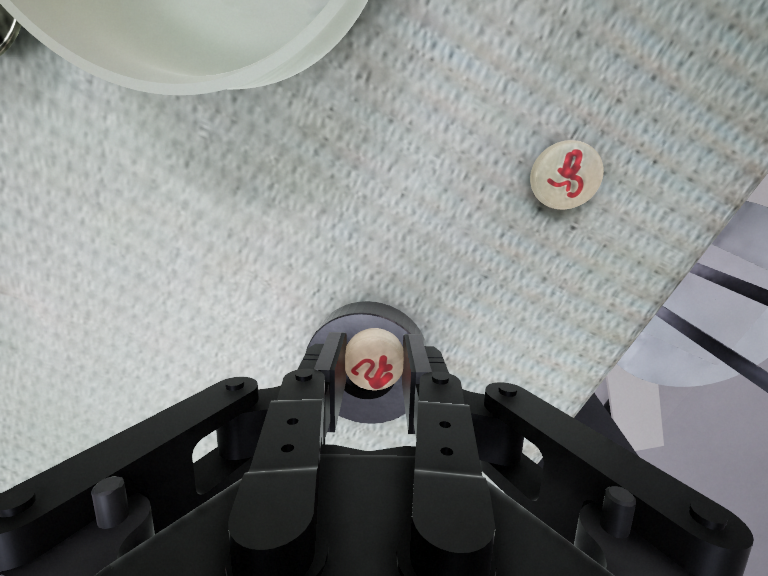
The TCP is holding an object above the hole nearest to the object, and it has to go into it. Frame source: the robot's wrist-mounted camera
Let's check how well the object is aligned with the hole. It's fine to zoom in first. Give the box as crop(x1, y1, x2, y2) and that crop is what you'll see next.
crop(260, 240, 460, 440)
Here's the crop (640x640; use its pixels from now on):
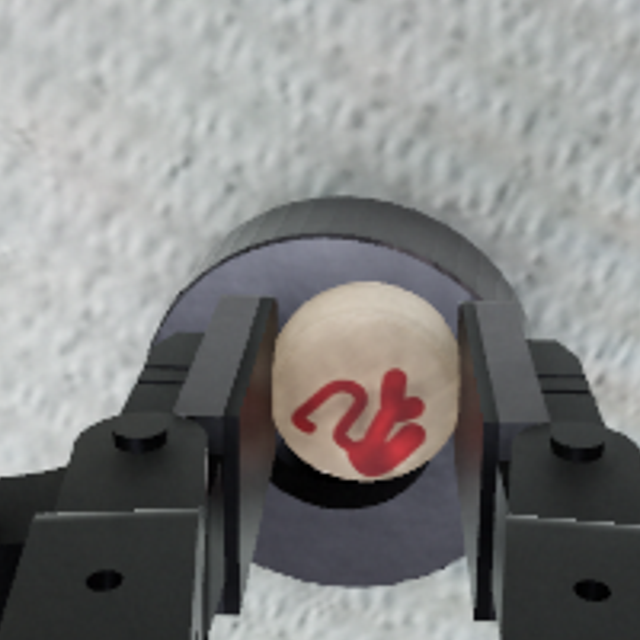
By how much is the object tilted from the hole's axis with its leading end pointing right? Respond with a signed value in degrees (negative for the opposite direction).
-7
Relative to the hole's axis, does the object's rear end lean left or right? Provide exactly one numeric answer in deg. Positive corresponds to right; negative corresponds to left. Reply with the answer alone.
7
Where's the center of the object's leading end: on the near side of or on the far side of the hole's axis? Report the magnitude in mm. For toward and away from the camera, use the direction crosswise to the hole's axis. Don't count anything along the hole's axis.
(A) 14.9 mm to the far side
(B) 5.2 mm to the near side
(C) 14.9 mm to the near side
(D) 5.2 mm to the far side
C
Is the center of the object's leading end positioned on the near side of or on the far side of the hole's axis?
Near side
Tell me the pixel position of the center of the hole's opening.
(335, 421)
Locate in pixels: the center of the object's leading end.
(367, 360)
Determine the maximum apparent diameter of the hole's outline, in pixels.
205 px
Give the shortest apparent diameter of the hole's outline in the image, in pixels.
177 px
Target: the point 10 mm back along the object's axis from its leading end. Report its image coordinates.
(365, 399)
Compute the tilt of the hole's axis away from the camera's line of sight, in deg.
32 deg
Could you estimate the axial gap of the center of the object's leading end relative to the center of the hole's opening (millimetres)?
7.4 mm
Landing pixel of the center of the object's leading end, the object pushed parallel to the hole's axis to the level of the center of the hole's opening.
(375, 335)
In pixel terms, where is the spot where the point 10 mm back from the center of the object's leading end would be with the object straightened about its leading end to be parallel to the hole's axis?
(356, 398)
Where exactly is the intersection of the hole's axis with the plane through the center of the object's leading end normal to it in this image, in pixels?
(326, 449)
